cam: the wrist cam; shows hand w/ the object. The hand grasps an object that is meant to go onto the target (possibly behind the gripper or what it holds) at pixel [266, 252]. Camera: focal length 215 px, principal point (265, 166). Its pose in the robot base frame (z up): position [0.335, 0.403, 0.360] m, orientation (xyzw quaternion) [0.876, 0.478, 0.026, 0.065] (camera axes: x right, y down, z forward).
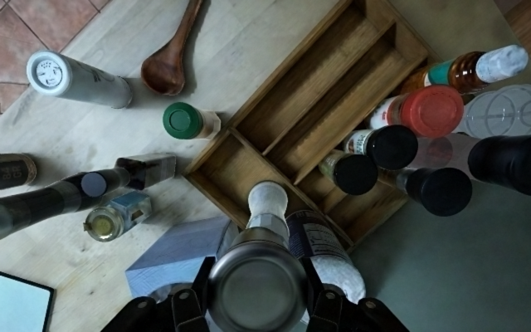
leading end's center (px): (257, 253)
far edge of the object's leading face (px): (256, 279)
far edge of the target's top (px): (265, 274)
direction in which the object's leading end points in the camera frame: [-0.04, -0.03, 1.00]
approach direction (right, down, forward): [0.02, -0.14, 0.99]
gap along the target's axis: 4.6 mm
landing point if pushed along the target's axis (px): (257, 250)
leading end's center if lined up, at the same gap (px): (266, 255)
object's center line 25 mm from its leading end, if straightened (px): (255, 270)
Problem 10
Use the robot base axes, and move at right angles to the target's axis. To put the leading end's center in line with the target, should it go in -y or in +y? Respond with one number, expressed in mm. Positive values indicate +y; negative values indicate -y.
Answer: 5.7
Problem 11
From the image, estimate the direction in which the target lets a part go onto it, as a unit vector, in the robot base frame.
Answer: [0.00, 0.00, -1.00]
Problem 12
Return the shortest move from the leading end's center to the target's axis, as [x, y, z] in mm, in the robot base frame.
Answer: [6.4, 5.7, 0.0]
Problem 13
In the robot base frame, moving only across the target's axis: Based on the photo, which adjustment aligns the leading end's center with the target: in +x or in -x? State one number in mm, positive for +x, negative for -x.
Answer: 6.4
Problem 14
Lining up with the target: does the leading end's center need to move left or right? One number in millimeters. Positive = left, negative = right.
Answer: -8.3
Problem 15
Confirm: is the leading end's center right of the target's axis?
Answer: no
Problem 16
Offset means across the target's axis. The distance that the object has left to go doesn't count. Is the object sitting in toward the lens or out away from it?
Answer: in
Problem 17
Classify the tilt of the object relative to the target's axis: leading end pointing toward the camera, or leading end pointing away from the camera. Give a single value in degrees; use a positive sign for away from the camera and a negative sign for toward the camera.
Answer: 7
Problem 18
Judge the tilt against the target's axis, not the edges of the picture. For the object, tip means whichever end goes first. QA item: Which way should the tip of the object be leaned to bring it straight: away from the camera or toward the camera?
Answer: The tip should be leaned 7° toward the camera.
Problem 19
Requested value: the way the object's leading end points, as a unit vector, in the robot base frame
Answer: [0.06, -0.11, -0.99]
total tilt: 7°
